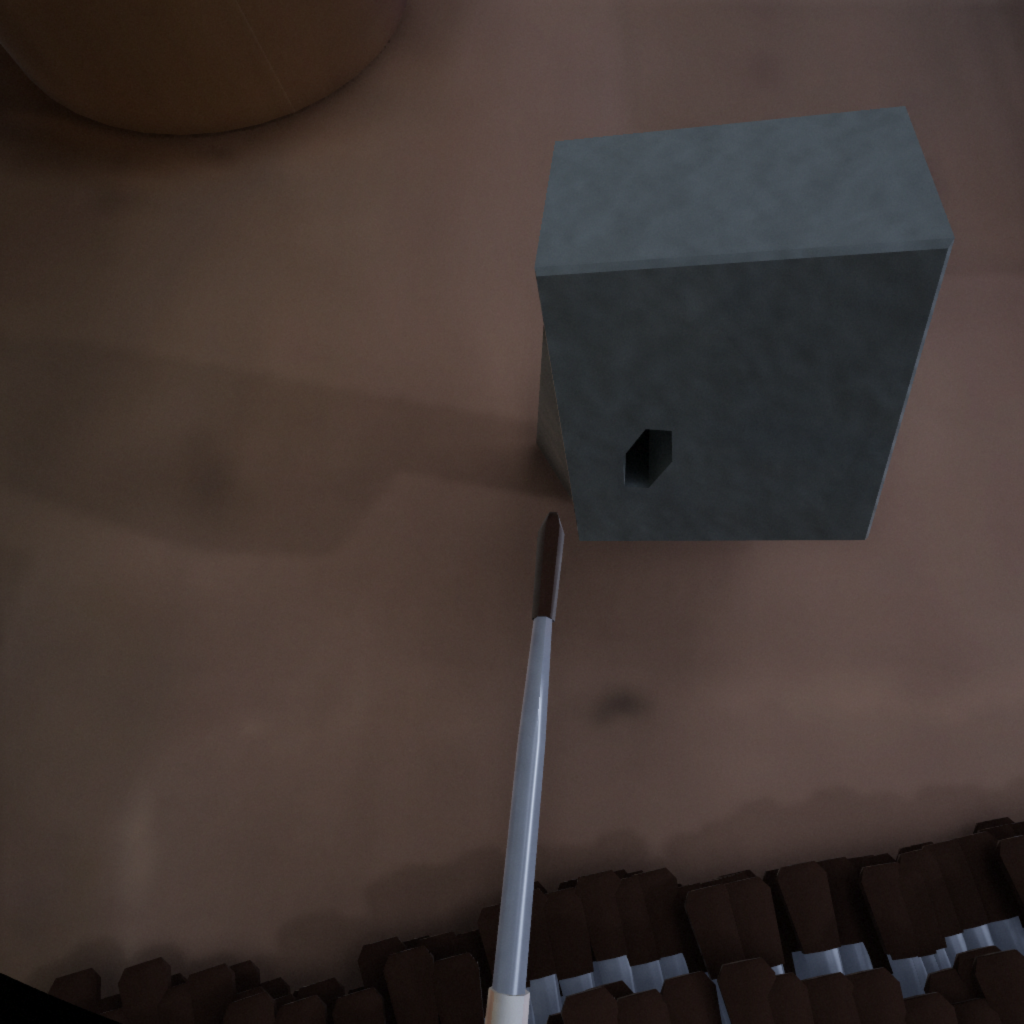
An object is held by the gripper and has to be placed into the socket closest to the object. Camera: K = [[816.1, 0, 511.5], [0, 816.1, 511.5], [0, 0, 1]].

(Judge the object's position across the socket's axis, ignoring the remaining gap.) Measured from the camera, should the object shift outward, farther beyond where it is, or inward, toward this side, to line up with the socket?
Outward

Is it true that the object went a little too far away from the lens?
No

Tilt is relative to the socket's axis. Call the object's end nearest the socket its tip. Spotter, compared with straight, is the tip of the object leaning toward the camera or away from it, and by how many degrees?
Toward the camera, 21°

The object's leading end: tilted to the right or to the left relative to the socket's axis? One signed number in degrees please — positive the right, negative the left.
1

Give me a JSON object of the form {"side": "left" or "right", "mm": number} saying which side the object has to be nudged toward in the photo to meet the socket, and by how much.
{"side": "right", "mm": 9.1}

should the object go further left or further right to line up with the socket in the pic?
further right
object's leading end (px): [552, 518]
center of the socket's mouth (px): [647, 459]
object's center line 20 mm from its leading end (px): [533, 729]
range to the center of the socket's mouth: 8.6 cm
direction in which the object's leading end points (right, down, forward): [0.10, -0.95, 0.28]
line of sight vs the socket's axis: 48°

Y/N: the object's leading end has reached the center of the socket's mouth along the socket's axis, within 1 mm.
no
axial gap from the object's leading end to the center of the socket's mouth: 9.0 mm
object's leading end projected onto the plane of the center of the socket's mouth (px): [559, 450]
